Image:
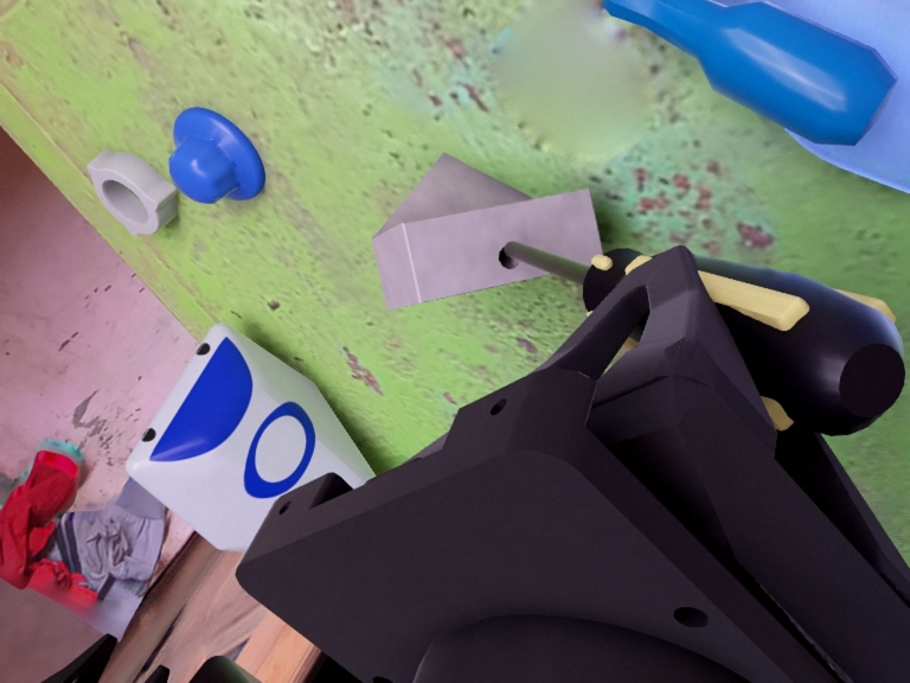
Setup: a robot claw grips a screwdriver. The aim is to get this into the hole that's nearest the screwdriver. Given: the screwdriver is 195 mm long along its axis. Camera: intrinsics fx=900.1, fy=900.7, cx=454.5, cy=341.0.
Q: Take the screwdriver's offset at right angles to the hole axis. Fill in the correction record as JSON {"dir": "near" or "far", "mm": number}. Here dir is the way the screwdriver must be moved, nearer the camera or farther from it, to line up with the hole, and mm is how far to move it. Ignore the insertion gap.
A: {"dir": "far", "mm": 3.5}
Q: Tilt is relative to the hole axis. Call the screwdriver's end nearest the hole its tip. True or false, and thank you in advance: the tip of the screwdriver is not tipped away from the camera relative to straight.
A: False
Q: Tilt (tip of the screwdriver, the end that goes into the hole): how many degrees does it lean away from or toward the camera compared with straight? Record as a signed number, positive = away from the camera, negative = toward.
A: 9°
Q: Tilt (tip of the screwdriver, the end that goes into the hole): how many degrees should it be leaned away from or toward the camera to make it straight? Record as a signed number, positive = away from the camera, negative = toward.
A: -9°
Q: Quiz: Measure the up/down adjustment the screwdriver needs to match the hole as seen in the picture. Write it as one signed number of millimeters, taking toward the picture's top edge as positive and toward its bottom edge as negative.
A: -4.5 mm
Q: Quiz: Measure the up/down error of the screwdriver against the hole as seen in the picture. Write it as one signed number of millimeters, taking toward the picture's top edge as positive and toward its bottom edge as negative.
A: +4.5 mm
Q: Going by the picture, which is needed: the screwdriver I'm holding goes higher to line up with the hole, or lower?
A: lower
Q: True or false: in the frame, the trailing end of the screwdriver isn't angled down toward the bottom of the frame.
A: False
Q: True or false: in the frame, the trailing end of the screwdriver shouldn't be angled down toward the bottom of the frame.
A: True
